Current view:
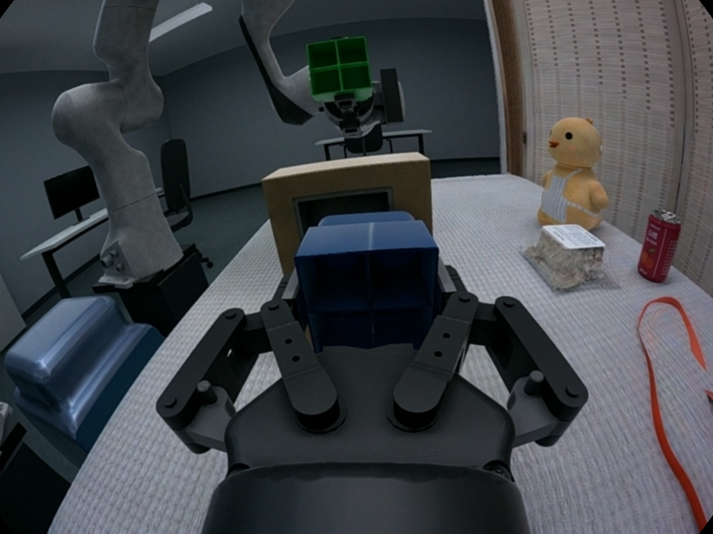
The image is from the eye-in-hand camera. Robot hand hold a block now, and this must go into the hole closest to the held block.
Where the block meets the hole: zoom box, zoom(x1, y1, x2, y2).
zoom(250, 130, 480, 360)
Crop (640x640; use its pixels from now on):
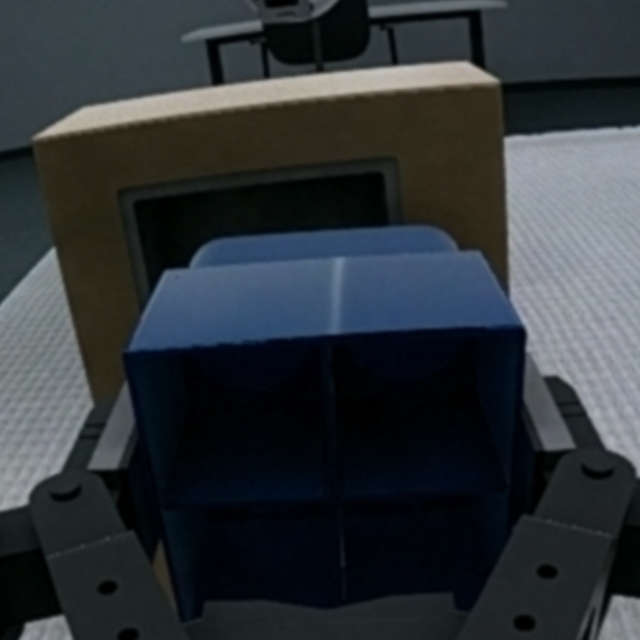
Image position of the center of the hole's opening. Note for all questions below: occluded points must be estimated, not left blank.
(272,302)
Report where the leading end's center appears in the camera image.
(330,353)
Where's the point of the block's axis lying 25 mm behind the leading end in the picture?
(331,407)
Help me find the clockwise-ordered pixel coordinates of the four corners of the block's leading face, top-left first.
(185,240), (459,222), (457,454), (218,467)
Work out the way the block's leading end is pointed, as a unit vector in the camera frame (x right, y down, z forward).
[0.03, -0.47, 0.88]
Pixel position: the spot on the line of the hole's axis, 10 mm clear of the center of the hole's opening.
(270,316)
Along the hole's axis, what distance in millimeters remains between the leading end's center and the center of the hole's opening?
28.2 mm
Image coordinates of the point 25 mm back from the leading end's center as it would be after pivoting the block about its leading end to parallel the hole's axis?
(331,405)
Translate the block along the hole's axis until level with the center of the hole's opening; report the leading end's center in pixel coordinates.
(329,307)
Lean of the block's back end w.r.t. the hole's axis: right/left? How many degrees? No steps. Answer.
0°
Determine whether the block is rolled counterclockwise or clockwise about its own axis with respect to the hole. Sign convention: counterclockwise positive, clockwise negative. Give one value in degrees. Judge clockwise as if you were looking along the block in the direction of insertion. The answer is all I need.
-2
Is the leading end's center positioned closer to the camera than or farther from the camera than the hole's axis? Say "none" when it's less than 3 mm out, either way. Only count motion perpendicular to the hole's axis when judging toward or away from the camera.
none
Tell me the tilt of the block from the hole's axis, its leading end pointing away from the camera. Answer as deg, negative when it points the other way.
-1
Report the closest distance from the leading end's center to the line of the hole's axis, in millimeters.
15.0
